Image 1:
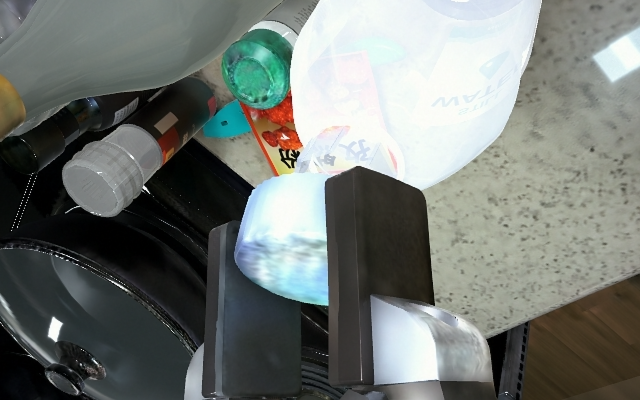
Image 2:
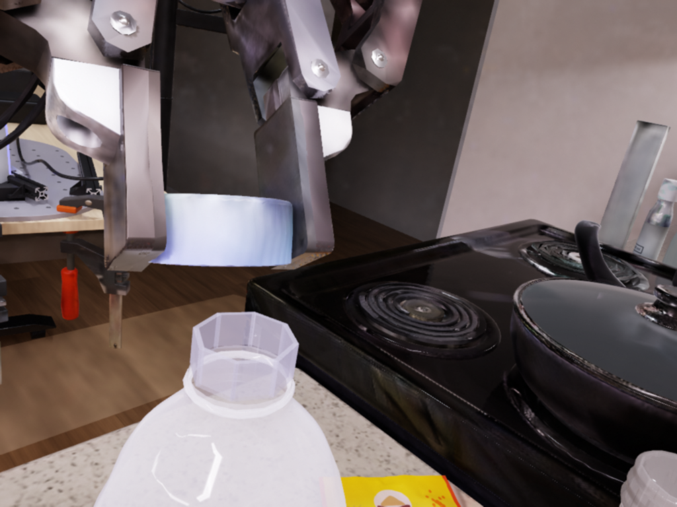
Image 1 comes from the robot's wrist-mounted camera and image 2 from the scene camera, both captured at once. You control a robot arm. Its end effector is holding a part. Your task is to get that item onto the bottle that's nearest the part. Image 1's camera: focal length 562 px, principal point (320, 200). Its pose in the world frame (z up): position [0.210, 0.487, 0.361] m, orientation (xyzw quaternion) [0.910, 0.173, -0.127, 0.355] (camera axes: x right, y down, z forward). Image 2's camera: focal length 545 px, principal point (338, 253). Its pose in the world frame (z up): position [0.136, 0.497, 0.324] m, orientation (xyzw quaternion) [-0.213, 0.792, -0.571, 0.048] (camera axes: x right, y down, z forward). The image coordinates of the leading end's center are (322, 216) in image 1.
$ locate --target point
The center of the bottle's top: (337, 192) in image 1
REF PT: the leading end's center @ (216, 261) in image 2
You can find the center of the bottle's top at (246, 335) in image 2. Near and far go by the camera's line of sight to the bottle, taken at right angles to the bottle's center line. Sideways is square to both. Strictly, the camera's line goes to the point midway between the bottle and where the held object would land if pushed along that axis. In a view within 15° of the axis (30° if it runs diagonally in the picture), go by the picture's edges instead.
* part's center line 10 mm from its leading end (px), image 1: (314, 257)
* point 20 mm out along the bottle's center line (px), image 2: (254, 265)

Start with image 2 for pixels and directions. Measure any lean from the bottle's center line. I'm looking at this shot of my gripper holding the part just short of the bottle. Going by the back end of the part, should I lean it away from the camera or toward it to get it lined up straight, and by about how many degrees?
Toward the camera, 19°

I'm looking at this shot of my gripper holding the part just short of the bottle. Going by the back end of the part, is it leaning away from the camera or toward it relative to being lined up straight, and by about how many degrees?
Away from the camera, 19°
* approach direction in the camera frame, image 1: [0.35, -0.60, 0.72]
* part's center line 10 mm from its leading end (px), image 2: (218, 217)
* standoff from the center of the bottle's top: 24.8 mm

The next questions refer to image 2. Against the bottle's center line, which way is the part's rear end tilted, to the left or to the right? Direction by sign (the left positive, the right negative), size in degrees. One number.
5

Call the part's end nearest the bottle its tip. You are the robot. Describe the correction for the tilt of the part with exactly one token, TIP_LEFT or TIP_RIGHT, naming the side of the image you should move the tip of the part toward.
TIP_LEFT
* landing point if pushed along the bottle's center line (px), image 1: (357, 154)
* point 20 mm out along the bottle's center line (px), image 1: (309, 241)

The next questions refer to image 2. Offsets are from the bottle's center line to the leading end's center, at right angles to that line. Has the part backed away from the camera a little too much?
No

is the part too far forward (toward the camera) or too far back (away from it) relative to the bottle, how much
too far forward, 11.4 mm
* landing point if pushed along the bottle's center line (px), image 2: (207, 356)

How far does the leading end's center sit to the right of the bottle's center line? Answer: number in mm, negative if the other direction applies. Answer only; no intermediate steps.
-8.9

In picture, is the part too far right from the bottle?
No
